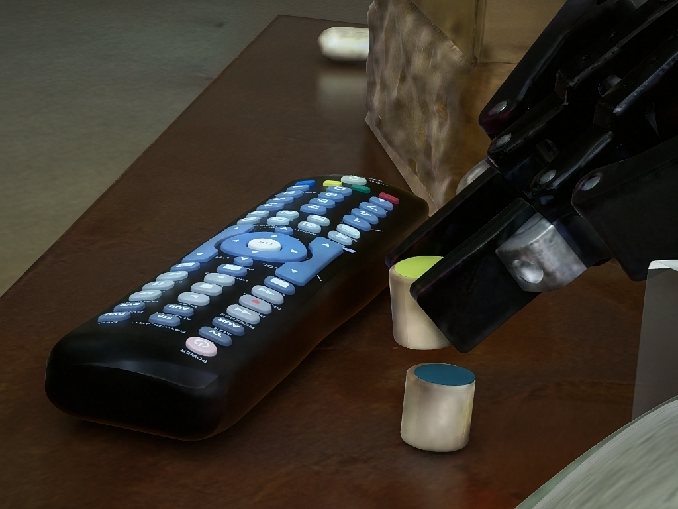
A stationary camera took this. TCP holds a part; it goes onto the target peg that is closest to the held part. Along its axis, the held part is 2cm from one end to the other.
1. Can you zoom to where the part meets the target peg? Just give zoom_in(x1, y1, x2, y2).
zoom_in(330, 200, 530, 400)
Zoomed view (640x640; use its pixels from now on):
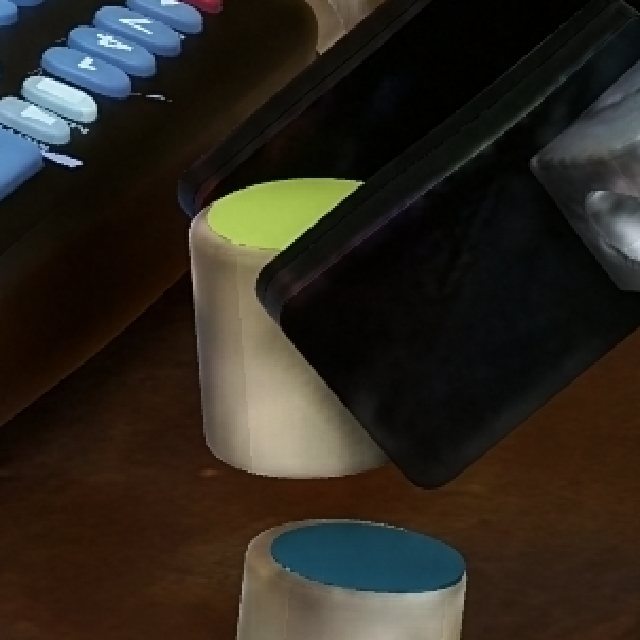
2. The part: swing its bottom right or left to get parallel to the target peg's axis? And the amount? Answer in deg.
9° left
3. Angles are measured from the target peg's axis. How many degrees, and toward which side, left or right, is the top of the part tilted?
9 degrees, left
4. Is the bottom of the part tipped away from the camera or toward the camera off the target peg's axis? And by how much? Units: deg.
4° away
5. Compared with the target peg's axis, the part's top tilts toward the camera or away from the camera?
toward
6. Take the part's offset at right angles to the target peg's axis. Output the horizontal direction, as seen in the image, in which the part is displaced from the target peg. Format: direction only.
left
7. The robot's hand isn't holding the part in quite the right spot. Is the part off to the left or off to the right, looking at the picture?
It's off to the left.
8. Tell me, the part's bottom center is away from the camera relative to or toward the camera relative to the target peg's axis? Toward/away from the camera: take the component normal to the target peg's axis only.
toward
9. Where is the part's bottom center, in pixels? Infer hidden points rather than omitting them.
(319, 437)
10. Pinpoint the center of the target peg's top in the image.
(357, 552)
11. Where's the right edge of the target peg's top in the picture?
(468, 564)
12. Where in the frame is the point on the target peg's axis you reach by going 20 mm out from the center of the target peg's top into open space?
(381, 320)
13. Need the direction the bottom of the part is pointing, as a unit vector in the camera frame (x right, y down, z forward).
[0.08, 0.94, 0.34]
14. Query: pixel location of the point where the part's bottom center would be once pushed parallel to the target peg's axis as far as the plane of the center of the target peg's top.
(306, 561)
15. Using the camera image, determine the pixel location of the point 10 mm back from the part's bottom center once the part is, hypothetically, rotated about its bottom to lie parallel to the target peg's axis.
(331, 320)
